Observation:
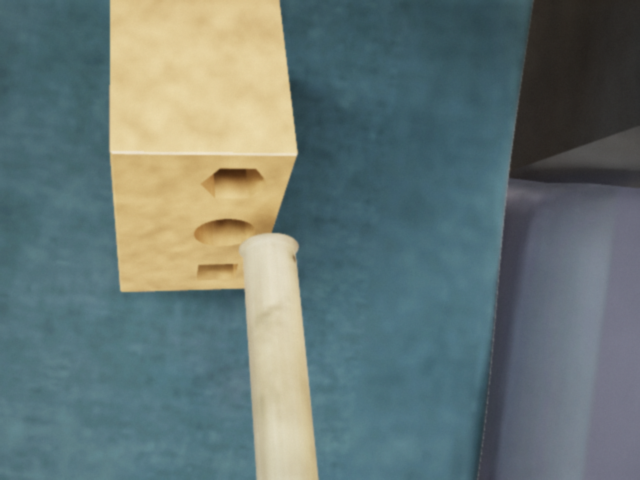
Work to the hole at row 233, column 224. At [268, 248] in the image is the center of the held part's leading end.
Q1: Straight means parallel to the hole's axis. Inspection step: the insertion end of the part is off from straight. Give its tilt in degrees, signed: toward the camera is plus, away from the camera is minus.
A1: -6°

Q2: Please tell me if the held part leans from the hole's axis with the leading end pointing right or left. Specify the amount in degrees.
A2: 1° right

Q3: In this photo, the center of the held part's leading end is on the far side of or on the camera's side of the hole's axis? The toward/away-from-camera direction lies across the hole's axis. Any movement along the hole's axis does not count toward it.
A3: Camera's side

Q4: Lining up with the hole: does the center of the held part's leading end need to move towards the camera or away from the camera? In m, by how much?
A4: 0.002 m away

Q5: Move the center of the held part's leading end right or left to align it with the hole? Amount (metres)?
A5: 0.012 m left

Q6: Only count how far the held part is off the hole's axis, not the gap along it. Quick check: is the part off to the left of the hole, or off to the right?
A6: It's off to the right.
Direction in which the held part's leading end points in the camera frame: [-0.10, -0.85, 0.52]
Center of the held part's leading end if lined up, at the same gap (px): [226, 255]
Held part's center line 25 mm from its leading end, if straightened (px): [276, 332]
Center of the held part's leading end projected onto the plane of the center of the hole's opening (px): [266, 226]
